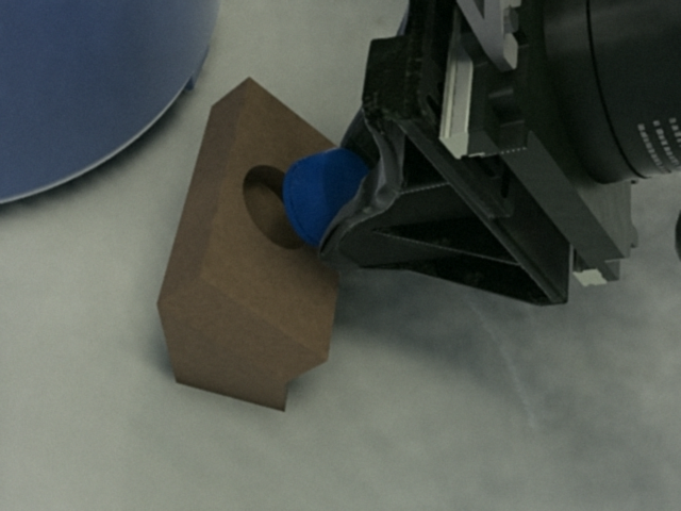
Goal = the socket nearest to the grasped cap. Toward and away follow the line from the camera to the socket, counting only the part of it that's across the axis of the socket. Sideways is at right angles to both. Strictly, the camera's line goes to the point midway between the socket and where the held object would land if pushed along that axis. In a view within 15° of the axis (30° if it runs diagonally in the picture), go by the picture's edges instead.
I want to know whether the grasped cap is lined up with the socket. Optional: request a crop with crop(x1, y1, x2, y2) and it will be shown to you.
crop(220, 120, 400, 300)
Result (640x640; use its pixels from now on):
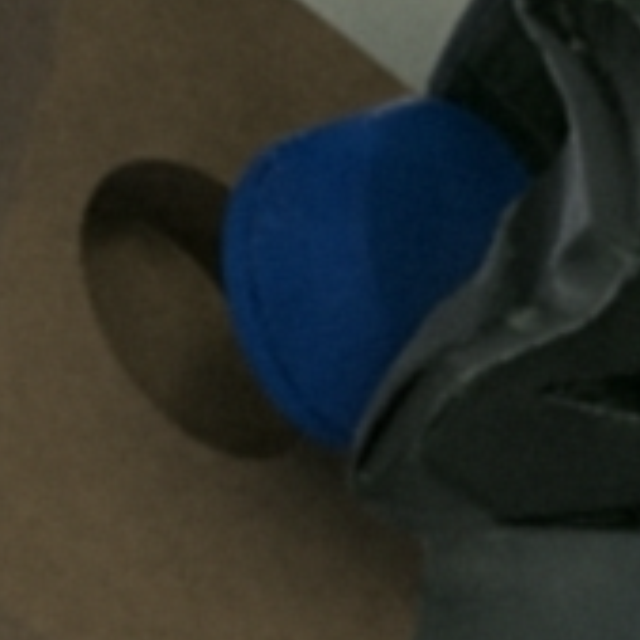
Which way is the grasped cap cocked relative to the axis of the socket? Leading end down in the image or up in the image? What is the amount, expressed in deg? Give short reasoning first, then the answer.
Leading end at [333, 294]
10 mm back along its center line: [418, 268]
If it were straight, that would be at [410, 244]
The difference has a component of 24.0 px down in the image
At about 11.34 px/mm, that's 24.0 / 11.34 = 2.1 mm
Its rear end leans asin(2.1 / 10) = 12° that way, so its leading end points up in the image
=> 12 deg up
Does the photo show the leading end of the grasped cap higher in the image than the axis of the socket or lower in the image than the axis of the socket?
lower
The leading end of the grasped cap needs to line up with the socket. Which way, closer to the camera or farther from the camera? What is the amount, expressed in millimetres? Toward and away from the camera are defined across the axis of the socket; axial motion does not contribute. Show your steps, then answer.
Leading end at [333, 294], socket at [209, 307]
Gap along the axis ≈ 8.9 mm
Pushed straight in, it lands at [267, 337]
Its miss has a component of 32.5 px farther from the camera
Scale that way ≈ 6.68 px/mm
Offset = 32.5 / 6.68 = 4.9 mm
=> 4.9 mm closer
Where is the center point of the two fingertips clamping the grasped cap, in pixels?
[352, 296]
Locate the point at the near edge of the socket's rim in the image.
[120, 364]
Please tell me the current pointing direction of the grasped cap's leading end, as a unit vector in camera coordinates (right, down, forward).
[-0.76, 0.20, 0.61]
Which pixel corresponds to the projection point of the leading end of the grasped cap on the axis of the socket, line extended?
[275, 263]
